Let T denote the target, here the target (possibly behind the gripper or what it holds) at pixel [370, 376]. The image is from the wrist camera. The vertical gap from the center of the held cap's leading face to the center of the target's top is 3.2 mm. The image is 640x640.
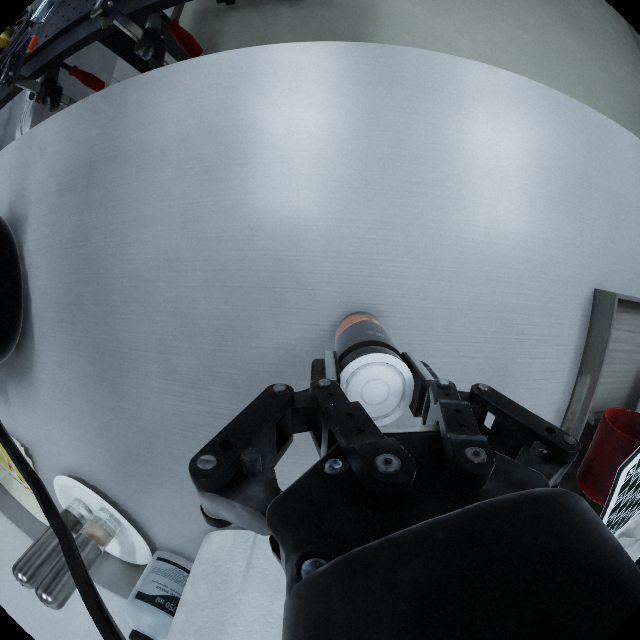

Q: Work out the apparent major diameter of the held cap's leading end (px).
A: 76 px
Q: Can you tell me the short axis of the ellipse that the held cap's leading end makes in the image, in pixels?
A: 68 px
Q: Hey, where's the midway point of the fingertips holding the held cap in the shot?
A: (366, 365)
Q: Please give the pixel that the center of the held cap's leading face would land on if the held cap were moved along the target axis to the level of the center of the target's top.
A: (370, 380)
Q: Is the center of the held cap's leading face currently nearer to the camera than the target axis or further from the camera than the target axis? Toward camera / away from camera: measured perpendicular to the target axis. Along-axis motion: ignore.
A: further
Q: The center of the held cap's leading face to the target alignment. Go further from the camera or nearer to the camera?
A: nearer
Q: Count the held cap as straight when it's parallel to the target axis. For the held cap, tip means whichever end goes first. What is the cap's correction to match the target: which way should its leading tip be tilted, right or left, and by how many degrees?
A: Right, 4 degrees
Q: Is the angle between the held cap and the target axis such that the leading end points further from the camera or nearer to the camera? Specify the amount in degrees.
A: 0°
